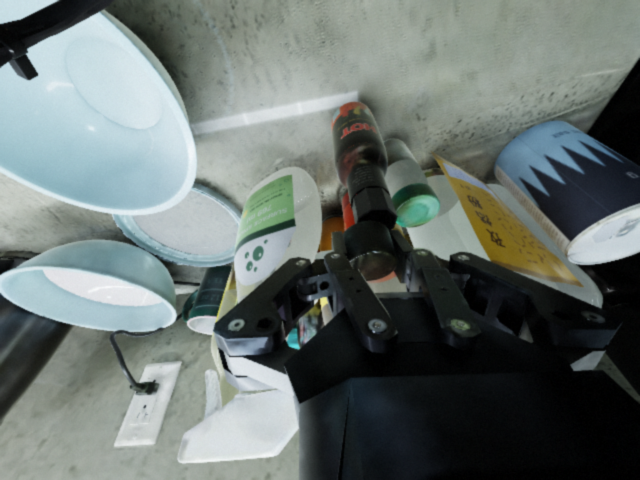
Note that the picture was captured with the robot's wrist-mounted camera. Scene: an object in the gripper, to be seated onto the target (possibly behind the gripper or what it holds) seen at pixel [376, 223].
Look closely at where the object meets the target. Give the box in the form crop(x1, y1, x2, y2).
crop(310, 190, 420, 300)
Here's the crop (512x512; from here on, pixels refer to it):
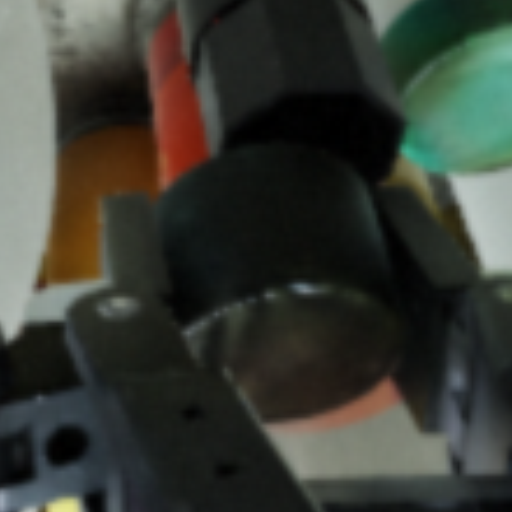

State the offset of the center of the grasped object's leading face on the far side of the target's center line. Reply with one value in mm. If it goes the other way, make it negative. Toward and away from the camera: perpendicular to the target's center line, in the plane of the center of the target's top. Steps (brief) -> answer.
Leading end at [255, 224], target at [308, 154]
Gap along the axis ≈ 4.5 mm
Pushed straight on, it lands at [250, 201]
Its miss has a component of 32.6 px further from the camera
Scale that way ≈ 4.4 px/mm
Offset = 32.6 / 4.4 = 7.4 mm
Final answer: 7.4
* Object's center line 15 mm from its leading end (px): [272, 301]
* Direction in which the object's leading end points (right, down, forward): [-0.03, -0.75, 0.67]
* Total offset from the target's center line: 12.5 mm
